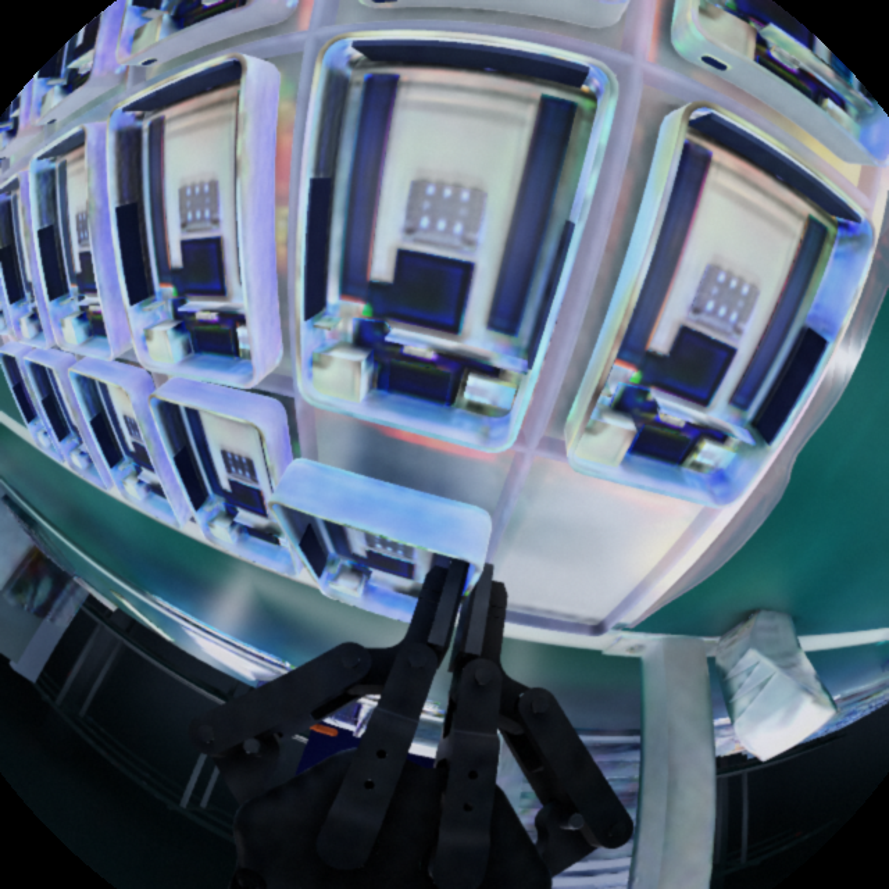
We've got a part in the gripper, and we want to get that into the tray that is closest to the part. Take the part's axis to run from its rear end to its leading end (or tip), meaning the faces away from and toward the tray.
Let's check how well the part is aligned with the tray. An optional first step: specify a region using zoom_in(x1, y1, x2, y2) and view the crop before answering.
zoom_in(180, 260, 650, 730)
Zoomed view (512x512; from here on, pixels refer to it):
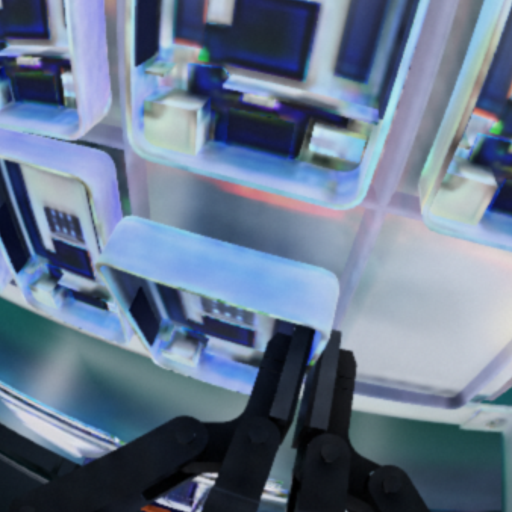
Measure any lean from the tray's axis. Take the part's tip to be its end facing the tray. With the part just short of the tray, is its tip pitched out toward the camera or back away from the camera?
Out toward the camera
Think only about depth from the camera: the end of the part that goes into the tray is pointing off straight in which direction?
Toward the camera
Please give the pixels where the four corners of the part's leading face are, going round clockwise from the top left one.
(121, 207), (343, 268), (296, 370), (170, 333)
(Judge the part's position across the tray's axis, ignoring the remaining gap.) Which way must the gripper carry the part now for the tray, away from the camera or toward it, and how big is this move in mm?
Away from the camera, 4 mm.
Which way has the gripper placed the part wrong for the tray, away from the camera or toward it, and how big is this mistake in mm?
Toward the camera, 4 mm.
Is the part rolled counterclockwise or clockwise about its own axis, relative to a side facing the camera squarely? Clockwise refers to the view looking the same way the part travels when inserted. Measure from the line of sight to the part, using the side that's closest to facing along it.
Counterclockwise
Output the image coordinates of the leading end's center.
(229, 312)
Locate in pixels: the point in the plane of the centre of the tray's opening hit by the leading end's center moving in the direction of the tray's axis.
(237, 290)
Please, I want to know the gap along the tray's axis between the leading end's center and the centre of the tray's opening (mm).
11
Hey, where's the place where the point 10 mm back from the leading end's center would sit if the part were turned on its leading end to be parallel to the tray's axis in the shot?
(222, 333)
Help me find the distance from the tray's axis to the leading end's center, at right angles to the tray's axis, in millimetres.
4
